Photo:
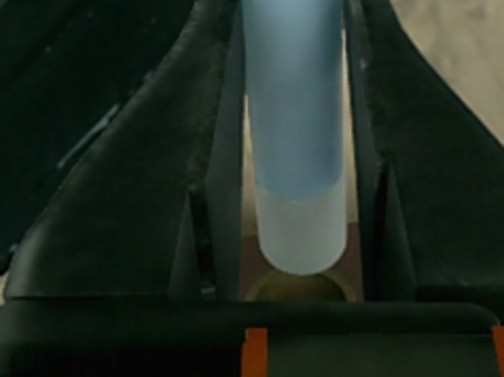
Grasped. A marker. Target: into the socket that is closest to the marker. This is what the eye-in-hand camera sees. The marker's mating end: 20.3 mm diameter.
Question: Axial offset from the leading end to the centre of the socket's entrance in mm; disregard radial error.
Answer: 18.7 mm
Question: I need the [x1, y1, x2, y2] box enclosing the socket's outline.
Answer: [253, 270, 347, 343]
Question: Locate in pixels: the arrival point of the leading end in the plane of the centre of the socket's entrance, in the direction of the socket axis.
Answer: [307, 297]
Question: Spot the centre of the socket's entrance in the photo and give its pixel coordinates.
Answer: [300, 305]
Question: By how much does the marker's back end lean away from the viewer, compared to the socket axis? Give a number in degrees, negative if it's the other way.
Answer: -4
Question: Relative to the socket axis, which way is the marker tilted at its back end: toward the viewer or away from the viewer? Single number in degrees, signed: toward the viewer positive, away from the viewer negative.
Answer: +4
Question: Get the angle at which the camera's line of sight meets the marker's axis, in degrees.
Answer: 41°
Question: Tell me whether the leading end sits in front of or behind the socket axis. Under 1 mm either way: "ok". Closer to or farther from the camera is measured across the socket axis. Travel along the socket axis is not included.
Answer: Behind
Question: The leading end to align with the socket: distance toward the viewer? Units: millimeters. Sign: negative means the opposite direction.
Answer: +2.2
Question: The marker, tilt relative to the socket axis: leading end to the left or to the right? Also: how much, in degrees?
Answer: Left, 1°
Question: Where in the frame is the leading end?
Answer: [303, 244]
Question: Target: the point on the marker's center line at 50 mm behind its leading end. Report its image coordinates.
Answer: [293, 80]
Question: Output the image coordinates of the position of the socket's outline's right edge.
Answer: [347, 301]
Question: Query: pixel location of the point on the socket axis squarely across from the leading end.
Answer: [294, 251]
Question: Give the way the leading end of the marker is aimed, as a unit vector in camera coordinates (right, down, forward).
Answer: [0.08, 0.77, 0.63]
